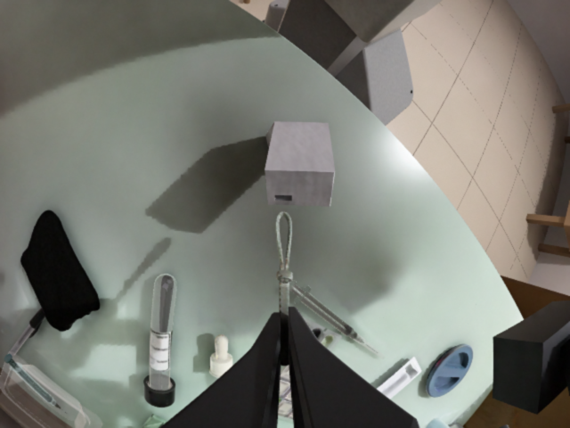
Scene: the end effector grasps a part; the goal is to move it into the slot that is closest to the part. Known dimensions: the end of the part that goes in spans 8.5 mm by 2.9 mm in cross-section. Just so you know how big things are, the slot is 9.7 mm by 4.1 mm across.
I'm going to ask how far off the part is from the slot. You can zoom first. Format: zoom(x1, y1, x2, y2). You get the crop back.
zoom(240, 180, 340, 280)
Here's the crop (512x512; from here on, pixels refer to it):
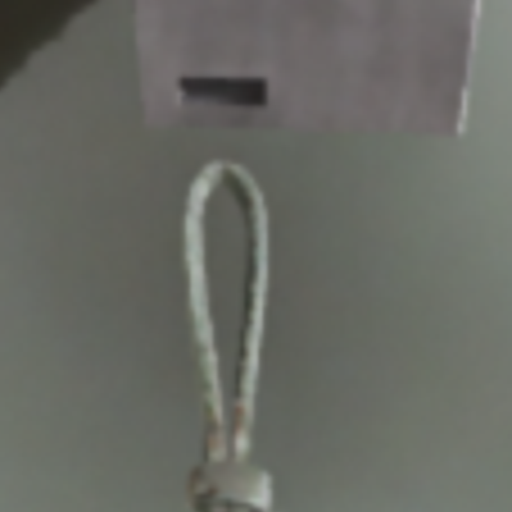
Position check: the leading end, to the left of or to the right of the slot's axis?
right
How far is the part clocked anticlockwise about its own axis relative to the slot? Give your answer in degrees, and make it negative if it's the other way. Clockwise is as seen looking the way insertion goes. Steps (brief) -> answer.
Across its leading end, its midline runs from [200, 169] to [247, 175]
Matched to the slot, that would run from [200, 172] to [247, 171]
So it's rolled about 12° clockwise
Answer: -12
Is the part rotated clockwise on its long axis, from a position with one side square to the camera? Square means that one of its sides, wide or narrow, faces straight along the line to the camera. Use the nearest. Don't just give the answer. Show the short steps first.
Across its leading end, its midline runs from [200, 169] to [247, 175]
Square to the camera, that would run from [200, 172] to [247, 172]
So it's rolled about 11° clockwise
Answer: yes
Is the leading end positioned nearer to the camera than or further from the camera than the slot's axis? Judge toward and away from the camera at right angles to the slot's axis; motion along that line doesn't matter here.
further
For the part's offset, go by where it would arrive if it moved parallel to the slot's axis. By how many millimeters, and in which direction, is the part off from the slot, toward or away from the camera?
5.1 mm away from the camera
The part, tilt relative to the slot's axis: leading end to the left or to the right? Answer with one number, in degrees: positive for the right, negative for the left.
-4
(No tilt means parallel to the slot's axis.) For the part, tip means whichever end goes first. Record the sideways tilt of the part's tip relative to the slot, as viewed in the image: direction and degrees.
Left, 4°
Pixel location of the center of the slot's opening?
[223, 91]
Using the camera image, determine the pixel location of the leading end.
[224, 172]
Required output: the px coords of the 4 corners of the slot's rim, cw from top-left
[179, 76], [266, 79], [266, 106], [180, 103]
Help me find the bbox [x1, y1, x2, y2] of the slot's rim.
[179, 76, 266, 106]
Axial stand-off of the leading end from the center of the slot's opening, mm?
7.4 mm
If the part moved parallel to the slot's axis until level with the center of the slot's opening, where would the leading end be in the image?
[228, 125]
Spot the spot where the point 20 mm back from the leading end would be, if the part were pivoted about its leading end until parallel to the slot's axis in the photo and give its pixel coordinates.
[210, 316]
